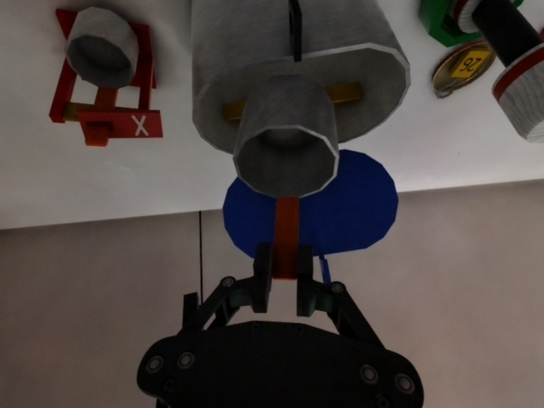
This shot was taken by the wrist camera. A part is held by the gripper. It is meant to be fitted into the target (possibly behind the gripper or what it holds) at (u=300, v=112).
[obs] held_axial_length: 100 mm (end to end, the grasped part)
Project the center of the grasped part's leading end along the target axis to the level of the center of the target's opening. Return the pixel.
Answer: (285, 105)
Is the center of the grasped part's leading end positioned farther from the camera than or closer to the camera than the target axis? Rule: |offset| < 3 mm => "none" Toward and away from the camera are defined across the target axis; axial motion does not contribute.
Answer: Closer
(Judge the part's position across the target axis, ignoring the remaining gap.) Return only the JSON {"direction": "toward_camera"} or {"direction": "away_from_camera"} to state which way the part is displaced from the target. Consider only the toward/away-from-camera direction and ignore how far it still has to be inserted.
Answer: {"direction": "toward_camera"}
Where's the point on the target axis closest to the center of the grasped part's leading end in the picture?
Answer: (303, 123)
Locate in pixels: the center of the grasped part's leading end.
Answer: (288, 117)
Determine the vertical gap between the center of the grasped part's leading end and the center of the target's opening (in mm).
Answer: 10.4 mm
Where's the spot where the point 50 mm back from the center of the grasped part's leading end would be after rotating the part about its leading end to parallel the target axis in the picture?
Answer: (301, 182)
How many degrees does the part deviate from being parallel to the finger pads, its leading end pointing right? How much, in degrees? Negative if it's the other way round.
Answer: 0
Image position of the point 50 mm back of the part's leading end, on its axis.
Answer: (285, 172)
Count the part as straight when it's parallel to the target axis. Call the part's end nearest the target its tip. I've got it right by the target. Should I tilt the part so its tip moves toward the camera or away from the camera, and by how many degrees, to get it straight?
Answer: Tip toward the camera, 13°
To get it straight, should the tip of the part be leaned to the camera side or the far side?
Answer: Lean it 13° to the camera side.
